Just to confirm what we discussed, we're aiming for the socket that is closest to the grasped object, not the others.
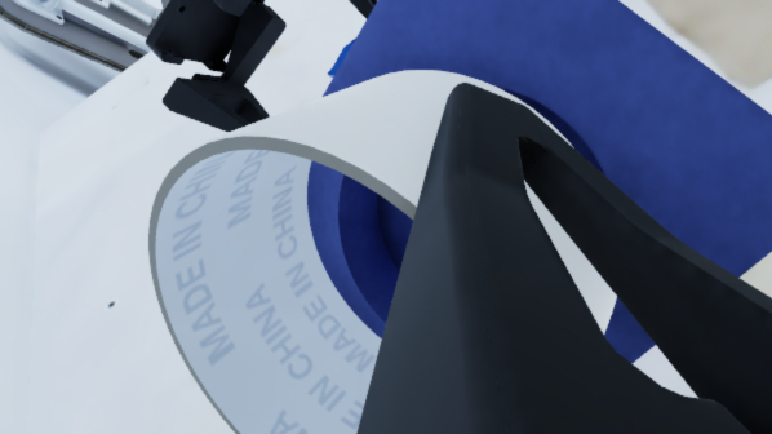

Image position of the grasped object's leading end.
(436, 247)
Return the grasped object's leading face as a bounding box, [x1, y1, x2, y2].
[300, 71, 619, 388]
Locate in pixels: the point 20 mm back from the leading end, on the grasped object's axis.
(391, 291)
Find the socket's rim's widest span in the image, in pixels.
291
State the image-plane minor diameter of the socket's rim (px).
269
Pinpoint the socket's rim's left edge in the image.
(338, 219)
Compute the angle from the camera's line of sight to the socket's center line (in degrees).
23
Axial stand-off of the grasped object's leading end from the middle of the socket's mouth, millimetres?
29.5 mm
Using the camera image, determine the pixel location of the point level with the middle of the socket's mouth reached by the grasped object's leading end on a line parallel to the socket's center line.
(472, 219)
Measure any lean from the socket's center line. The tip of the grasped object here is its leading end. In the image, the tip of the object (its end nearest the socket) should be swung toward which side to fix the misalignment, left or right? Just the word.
left
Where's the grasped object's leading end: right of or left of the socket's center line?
right
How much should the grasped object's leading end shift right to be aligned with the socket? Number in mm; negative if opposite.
-2.8
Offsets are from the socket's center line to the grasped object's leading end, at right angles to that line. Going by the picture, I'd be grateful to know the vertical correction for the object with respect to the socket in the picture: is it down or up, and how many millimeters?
Down, 4.3 mm
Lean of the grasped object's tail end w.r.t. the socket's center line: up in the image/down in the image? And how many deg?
12° down
